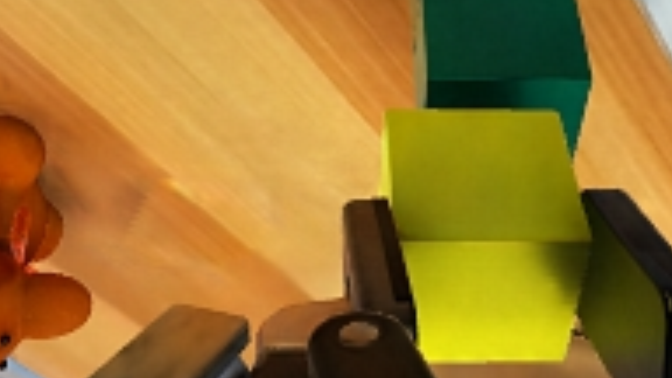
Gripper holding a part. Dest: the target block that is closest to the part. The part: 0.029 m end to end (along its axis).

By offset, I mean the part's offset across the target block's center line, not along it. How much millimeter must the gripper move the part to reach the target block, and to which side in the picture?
7 mm to the right
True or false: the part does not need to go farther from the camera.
False
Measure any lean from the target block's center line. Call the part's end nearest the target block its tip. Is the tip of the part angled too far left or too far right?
Too far left
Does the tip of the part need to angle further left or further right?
Further right
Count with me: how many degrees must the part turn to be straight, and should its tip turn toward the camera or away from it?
9 degrees, toward the camera.
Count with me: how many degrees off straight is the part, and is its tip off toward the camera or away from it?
9 degrees, away from the camera.
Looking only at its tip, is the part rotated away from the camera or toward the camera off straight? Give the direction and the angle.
Away from the camera, 9°
